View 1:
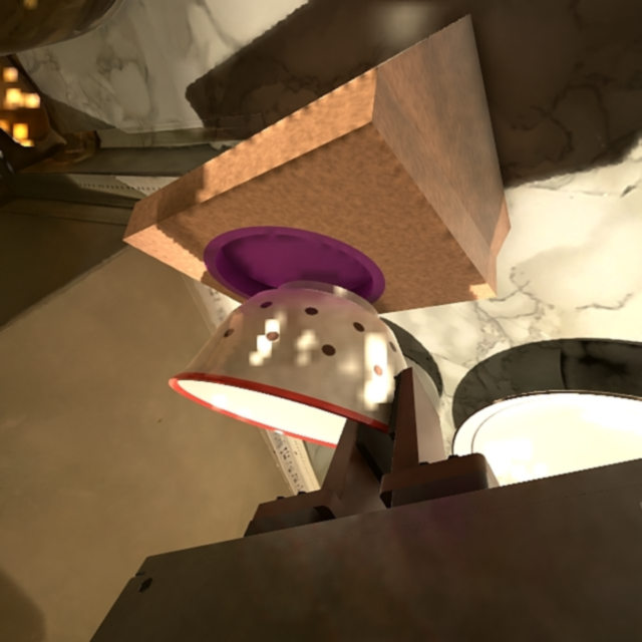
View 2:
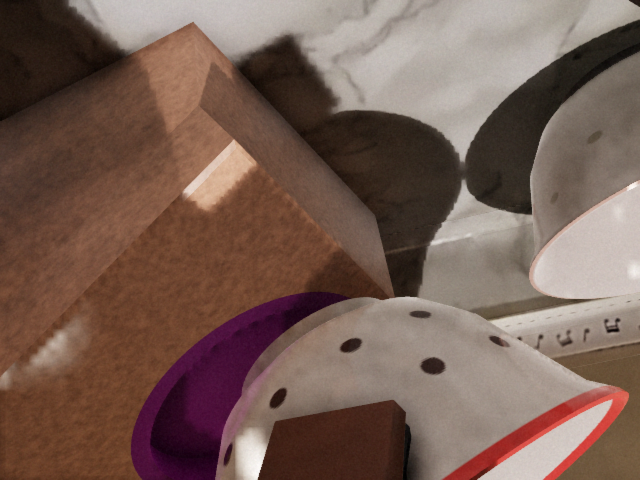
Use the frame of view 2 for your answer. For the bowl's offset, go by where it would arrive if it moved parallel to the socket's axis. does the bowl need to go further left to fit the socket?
yes
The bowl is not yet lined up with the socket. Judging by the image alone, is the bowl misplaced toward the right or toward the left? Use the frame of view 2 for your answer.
Toward the right
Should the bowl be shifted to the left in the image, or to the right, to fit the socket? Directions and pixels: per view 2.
It should be shifted to the left.
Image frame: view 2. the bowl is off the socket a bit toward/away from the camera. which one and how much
toward, 9.6 mm
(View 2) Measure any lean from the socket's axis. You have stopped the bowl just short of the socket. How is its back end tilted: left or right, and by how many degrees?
Left, 4°
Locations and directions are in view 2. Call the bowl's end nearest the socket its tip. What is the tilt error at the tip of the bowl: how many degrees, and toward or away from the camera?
6° toward the camera
